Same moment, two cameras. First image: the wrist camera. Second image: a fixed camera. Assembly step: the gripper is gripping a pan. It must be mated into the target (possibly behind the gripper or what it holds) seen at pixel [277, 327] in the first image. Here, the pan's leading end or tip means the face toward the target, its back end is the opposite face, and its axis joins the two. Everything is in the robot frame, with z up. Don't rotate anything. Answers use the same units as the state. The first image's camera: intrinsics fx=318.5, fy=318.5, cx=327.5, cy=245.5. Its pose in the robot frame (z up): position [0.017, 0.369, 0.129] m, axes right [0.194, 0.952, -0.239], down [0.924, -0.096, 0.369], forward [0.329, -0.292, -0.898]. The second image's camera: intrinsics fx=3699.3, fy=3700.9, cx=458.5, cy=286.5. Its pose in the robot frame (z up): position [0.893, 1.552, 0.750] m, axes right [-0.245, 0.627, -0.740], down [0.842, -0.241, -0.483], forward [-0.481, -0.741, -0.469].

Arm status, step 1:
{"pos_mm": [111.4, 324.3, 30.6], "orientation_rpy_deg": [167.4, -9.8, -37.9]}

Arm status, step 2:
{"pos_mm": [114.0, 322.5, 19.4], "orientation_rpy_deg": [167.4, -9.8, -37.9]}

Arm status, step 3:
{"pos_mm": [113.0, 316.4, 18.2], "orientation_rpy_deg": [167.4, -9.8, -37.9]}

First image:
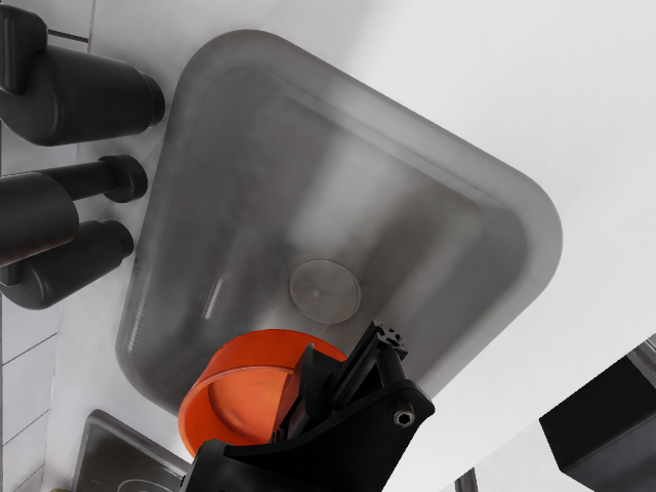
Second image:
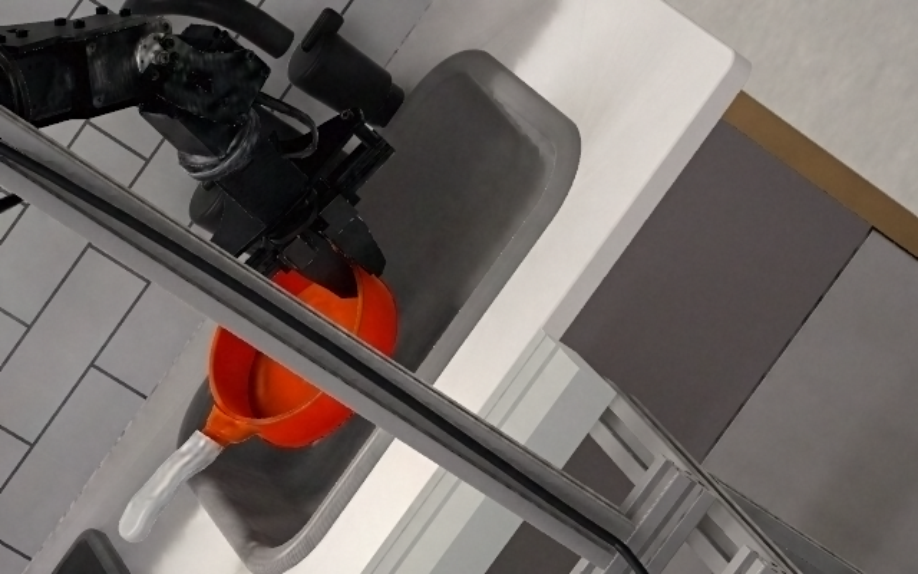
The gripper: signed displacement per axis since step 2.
[-1.0, -6.1, -1.2]

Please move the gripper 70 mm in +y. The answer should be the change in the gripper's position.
[0.0, 70.0, 0.0]

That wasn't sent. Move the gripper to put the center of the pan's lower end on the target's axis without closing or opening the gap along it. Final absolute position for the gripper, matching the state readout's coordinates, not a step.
[77.4, 319.0, 18.2]
